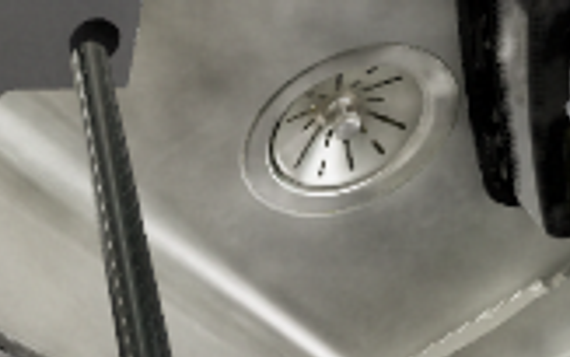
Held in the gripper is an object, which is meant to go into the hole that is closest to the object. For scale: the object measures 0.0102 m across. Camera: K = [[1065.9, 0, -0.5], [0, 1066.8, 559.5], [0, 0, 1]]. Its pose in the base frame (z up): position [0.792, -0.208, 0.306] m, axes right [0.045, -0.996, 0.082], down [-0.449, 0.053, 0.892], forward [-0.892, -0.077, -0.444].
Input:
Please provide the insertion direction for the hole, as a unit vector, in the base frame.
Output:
[0.00, 0.00, -1.00]
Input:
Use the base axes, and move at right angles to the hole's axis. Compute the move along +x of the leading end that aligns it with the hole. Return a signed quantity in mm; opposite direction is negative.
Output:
+2.7
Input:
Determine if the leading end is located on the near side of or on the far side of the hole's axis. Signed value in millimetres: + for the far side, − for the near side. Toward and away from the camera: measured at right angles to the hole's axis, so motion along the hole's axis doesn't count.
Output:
+2.2
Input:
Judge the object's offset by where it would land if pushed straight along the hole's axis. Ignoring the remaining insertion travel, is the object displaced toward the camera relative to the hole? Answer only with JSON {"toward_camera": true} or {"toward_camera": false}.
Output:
{"toward_camera": false}
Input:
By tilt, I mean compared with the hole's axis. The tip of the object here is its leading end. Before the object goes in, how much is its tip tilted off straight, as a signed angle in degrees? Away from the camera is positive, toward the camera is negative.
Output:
+14.9°
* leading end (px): [89, 60]
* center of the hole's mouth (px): [94, 41]
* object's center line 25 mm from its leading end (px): [97, 102]
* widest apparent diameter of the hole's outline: 53 px
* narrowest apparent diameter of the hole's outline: 44 px
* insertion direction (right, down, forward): [-0.08, -0.89, 0.44]
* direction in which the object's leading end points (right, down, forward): [-0.03, -0.75, 0.66]
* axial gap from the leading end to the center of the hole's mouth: 3.9 mm
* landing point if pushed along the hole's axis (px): [87, 50]
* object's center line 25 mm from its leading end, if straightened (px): [100, 123]
